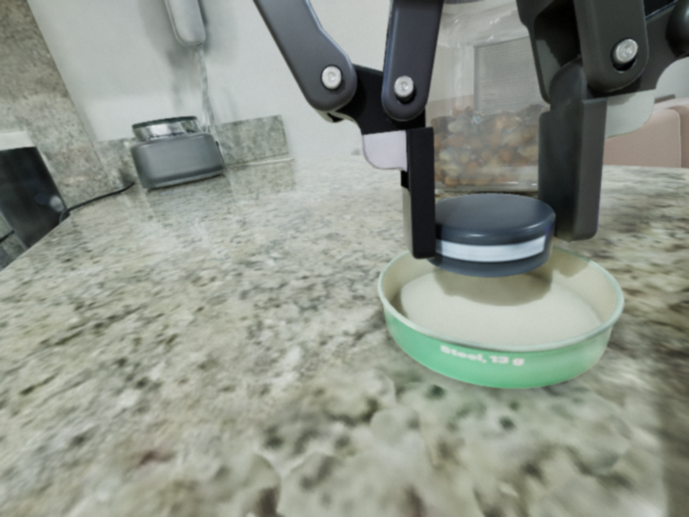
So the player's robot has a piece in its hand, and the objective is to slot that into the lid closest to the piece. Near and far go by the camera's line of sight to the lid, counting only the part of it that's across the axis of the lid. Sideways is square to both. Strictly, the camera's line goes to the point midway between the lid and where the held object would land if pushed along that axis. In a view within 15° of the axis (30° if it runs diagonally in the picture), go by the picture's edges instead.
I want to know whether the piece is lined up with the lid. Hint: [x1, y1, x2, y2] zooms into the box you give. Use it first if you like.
[299, 70, 689, 460]
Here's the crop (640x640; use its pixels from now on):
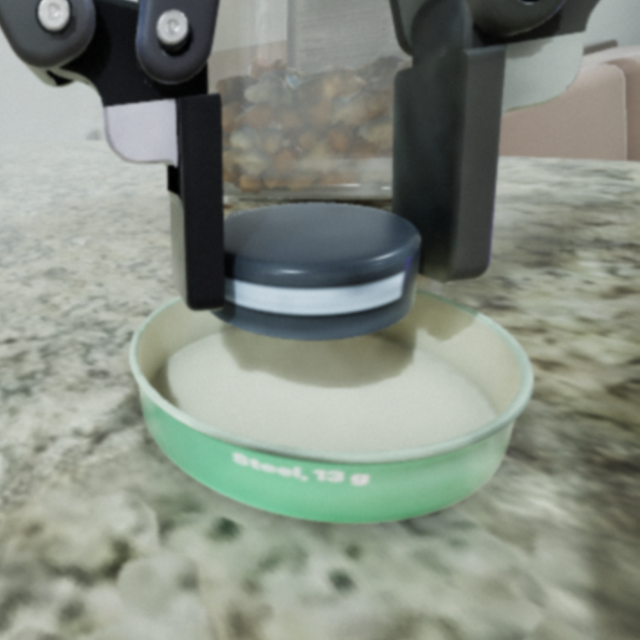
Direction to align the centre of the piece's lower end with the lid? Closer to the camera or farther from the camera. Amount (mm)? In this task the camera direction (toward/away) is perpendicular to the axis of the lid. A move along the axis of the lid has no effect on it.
Closer, 3.7 mm
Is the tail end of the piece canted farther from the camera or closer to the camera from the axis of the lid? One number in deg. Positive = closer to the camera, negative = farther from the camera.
1
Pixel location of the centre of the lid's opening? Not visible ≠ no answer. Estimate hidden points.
x=303, y=337
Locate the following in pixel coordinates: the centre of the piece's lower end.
x=300, y=293
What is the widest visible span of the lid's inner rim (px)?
385 px
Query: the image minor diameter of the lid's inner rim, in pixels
173 px
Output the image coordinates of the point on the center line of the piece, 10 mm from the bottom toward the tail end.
x=302, y=249
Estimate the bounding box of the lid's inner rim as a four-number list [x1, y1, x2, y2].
[137, 275, 521, 448]
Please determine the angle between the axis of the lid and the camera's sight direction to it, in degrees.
61 deg
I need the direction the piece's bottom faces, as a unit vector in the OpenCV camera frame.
[0.15, 0.89, 0.43]
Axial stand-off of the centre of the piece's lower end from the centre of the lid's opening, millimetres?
8.4 mm
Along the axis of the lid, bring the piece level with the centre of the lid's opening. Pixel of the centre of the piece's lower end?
x=299, y=329
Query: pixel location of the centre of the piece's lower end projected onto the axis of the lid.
x=304, y=301
